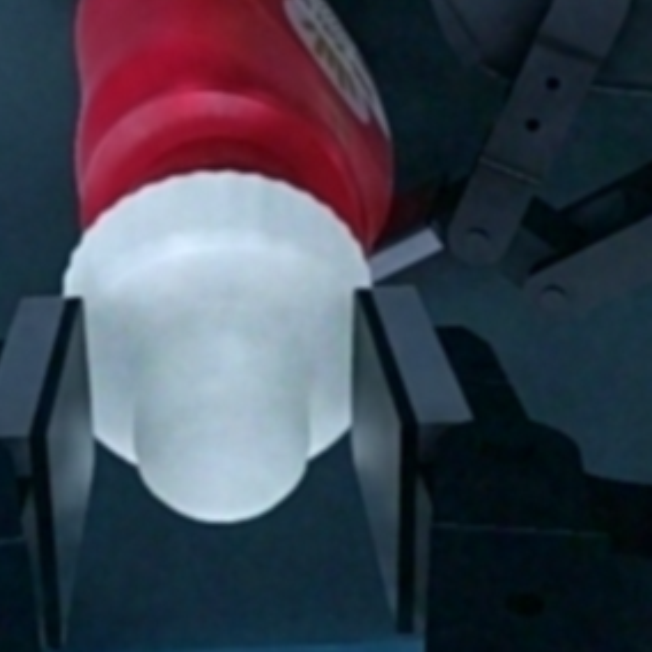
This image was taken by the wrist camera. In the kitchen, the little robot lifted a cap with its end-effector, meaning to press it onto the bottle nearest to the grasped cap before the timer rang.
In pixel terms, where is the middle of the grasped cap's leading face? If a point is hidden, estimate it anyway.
(218, 302)
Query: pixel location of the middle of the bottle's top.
(216, 260)
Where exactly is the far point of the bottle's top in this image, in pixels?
(204, 357)
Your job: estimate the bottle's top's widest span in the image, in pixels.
212 px
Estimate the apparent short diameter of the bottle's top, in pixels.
197 px
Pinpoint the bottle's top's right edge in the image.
(322, 274)
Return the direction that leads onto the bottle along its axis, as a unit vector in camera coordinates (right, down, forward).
[0.03, -0.33, 0.94]
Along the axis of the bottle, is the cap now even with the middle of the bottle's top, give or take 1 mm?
no
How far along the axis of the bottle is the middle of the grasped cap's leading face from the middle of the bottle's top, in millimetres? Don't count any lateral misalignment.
22.2 mm
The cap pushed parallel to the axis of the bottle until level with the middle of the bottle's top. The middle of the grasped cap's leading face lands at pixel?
(225, 243)
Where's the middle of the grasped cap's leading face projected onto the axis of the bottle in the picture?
(208, 321)
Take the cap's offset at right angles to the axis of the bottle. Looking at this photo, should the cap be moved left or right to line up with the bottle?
It should be moved left.
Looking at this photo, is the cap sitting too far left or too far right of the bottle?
It's sitting too far right.
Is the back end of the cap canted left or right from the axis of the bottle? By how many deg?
right, 5°
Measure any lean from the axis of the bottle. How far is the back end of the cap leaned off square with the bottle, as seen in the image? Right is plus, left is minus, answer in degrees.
5°
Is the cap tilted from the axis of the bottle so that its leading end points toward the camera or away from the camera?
toward
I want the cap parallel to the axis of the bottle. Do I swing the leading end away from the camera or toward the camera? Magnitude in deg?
away, 14°
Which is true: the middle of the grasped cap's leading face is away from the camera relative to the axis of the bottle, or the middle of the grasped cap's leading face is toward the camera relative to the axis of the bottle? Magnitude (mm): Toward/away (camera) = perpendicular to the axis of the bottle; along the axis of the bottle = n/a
toward, 2.7 mm
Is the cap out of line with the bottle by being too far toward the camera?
Yes
